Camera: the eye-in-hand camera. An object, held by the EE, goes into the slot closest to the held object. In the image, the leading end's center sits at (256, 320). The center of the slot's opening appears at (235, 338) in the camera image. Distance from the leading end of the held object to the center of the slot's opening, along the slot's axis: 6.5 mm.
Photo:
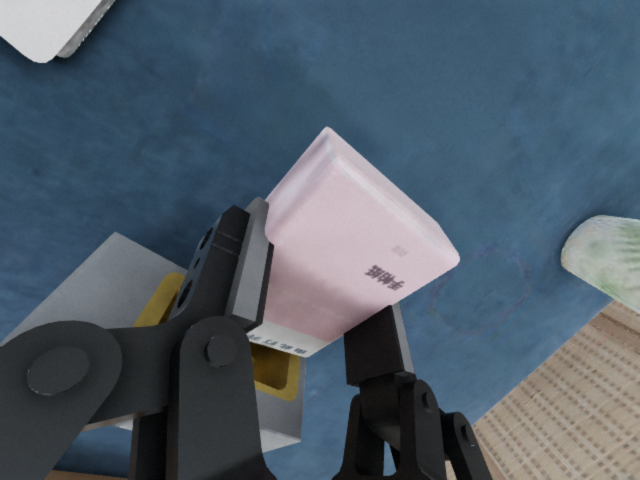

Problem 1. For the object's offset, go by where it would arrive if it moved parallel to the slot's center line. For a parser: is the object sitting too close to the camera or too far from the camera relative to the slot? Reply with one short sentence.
It is too far from the camera.

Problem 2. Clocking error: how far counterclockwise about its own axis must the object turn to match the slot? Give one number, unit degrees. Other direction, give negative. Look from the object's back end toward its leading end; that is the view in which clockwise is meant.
-7

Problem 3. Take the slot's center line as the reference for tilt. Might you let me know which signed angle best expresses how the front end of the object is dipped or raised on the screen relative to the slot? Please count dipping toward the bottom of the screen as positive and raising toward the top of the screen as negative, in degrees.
+4°

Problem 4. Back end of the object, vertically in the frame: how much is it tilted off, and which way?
4°, up

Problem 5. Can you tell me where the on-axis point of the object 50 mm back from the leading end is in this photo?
(340, 247)

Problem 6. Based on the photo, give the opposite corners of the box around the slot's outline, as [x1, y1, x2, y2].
[149, 281, 291, 392]

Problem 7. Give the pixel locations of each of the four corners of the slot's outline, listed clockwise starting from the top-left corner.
(182, 281), (291, 337), (285, 392), (149, 338)

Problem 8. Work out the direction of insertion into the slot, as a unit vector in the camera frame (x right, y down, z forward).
[-0.70, 0.55, 0.47]

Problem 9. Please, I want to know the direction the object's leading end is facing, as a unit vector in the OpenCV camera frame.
[-0.65, 0.61, 0.46]

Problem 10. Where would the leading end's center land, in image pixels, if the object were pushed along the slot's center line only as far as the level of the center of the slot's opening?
(247, 326)
